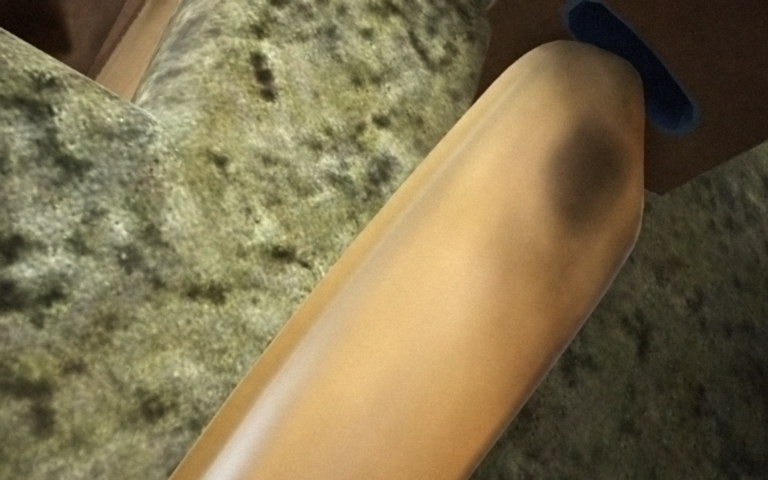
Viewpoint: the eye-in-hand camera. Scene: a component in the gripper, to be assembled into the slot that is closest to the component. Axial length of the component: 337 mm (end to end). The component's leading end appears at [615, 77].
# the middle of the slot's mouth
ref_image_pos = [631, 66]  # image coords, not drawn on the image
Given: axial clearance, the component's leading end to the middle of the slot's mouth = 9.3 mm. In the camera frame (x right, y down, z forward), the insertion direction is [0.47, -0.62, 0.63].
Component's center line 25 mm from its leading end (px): [563, 147]
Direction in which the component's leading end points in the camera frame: [0.52, -0.58, 0.63]
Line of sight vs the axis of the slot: 32.9 degrees
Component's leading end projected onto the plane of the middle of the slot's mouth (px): [629, 53]
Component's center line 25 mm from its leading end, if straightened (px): [570, 152]

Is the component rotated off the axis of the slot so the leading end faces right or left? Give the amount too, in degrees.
3.4 degrees right

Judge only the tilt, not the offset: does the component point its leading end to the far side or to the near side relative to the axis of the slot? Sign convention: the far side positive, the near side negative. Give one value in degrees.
0.7

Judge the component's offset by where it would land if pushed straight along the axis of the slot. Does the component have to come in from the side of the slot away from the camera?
No

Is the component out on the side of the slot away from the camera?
No
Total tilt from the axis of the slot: 3.4 degrees
